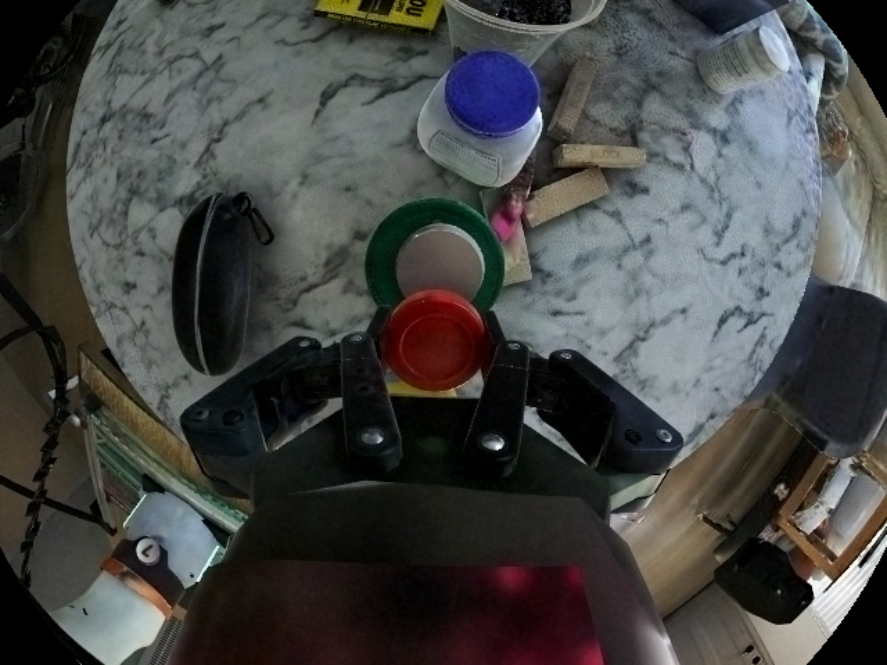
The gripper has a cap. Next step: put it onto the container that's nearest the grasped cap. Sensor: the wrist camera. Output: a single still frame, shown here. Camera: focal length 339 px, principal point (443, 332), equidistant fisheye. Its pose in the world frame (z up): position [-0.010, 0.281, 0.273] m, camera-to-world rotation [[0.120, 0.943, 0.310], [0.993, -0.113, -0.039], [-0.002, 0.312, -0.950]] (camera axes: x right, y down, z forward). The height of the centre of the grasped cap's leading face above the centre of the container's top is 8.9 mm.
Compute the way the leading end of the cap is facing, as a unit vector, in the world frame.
[-0.08, 0.01, -1.00]

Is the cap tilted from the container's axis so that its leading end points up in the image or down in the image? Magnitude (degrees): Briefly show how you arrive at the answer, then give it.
Leading end at (435, 335)
10 mm back along its center line: (434, 345)
If it were straight, that would be at (434, 343)
The difference has a component of 1.8 px down in the image
At about 2.21 px/mm, that's 1.8 / 2.21 = 0.8 mm
Its back end leans asin(0.8 / 10) = 5° that way, so its leading end points up in the image
Answer: 5° up

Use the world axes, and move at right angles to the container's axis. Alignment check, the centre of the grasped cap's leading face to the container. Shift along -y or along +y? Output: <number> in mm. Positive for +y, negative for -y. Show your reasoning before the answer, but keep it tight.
Move right ≈ 1.8 mm, along [0.12, 0.99, 0.00]
Move down in the image ≈ -27.0 mm, along [0.99, -0.12, 0.00]
y: 1.8 × 0.99 + -27.0 × -0.12 = 5.0 mm
Answer: 5.0

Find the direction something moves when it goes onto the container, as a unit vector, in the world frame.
[0.00, 0.00, -1.00]

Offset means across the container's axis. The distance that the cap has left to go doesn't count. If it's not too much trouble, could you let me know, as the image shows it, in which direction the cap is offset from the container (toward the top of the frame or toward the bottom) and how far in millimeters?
Toward the bottom of the frame, 27.0 mm

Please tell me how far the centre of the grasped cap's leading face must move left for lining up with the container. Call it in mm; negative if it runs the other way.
-1.8

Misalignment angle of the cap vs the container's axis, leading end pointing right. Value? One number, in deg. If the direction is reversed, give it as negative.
0

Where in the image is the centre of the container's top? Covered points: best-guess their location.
(439, 273)

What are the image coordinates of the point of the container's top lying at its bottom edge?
(439, 315)

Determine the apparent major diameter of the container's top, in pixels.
87

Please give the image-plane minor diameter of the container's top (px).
84

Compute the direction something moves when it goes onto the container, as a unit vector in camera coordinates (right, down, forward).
[0.00, -0.31, 0.95]

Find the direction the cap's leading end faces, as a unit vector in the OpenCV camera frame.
[0.00, -0.39, 0.92]

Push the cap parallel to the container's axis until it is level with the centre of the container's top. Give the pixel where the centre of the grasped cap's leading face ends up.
(435, 329)
